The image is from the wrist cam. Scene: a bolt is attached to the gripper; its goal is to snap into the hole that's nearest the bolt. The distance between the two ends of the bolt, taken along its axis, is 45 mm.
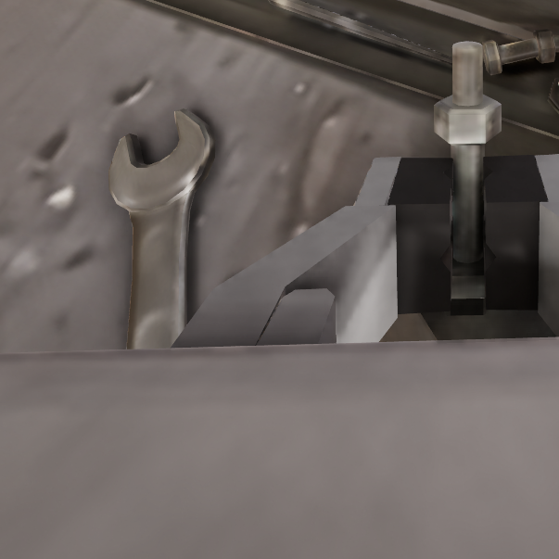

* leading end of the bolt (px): [467, 279]
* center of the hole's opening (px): [466, 292]
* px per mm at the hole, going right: 5.3
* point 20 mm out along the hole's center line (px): [466, 184]
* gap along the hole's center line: 3 mm
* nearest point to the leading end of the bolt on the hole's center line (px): [466, 278]
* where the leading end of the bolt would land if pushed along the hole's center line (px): [467, 293]
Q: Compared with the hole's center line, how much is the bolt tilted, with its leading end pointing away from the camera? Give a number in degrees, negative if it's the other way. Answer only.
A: 3.5
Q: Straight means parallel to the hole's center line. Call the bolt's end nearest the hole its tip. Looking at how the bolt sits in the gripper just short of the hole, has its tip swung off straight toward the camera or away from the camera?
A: Its tip has swung 3.5° away from the camera.
